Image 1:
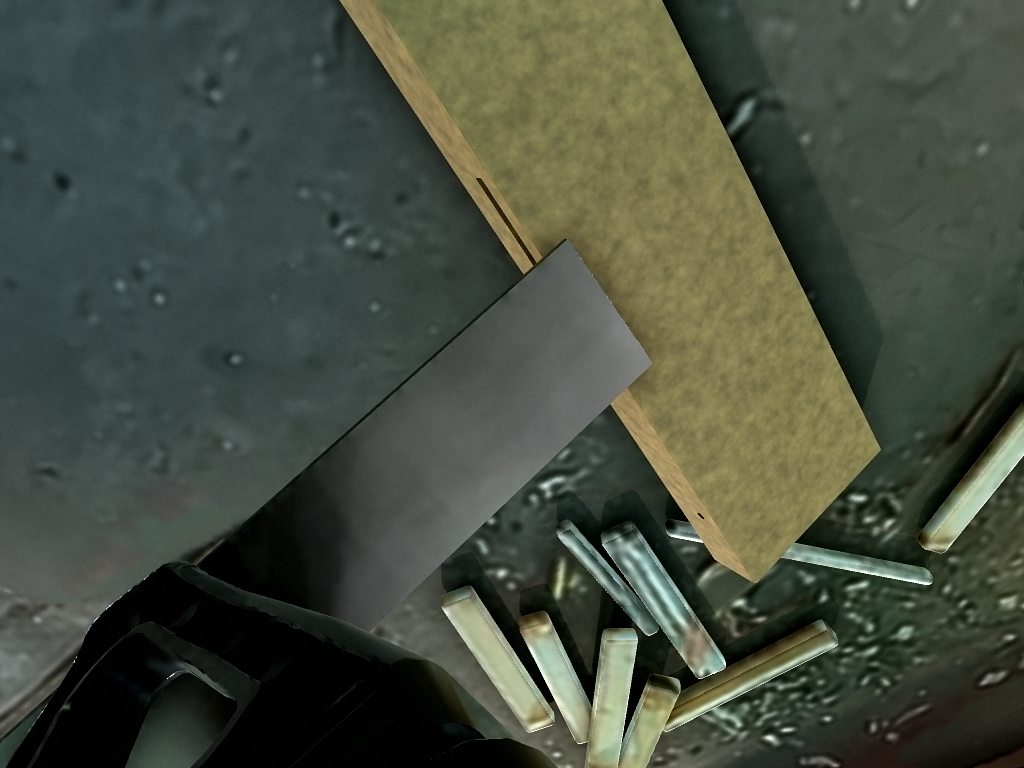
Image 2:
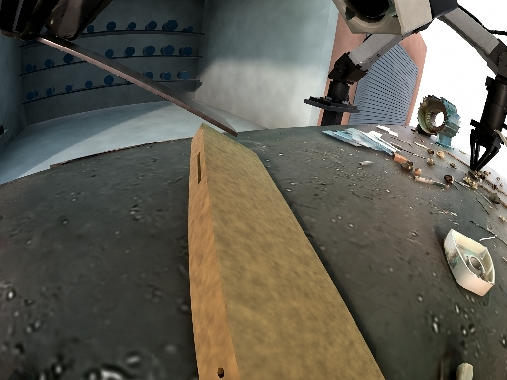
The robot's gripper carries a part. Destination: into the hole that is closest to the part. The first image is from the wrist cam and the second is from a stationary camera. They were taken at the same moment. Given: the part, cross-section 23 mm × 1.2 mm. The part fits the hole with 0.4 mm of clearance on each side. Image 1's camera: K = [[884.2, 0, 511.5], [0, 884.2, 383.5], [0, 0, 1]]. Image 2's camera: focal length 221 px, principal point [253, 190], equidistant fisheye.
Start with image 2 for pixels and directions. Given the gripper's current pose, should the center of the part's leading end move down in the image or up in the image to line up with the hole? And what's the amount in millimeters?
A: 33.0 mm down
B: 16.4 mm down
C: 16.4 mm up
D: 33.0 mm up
B

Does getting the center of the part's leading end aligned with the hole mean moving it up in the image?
no

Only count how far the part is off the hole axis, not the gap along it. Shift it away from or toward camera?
Away

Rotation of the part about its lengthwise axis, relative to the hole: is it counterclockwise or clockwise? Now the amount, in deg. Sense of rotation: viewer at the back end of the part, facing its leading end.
4° counterclockwise

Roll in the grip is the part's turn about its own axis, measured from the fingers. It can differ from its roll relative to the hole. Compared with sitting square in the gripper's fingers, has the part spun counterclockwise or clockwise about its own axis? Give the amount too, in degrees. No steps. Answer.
5° counterclockwise

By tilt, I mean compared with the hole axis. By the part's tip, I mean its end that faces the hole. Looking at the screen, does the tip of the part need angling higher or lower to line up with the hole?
Lower

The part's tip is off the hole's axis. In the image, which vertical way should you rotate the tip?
Down
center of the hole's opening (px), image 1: [519, 241]
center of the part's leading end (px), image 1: [610, 302]
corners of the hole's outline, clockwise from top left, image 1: [475, 177], [481, 178], [561, 300], [554, 298]
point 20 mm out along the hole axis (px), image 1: [424, 324]
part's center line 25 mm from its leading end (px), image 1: [480, 422]
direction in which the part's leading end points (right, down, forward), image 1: [0.73, -0.66, 0.18]
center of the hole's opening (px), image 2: [198, 165]
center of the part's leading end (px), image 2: [229, 126]
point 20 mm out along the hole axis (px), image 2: [149, 140]
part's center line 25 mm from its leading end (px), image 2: [155, 86]
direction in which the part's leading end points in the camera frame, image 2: [0.79, 0.38, 0.48]
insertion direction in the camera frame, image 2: [0.78, 0.40, 0.48]
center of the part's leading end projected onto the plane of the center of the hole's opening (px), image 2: [231, 127]
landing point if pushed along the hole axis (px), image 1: [614, 299]
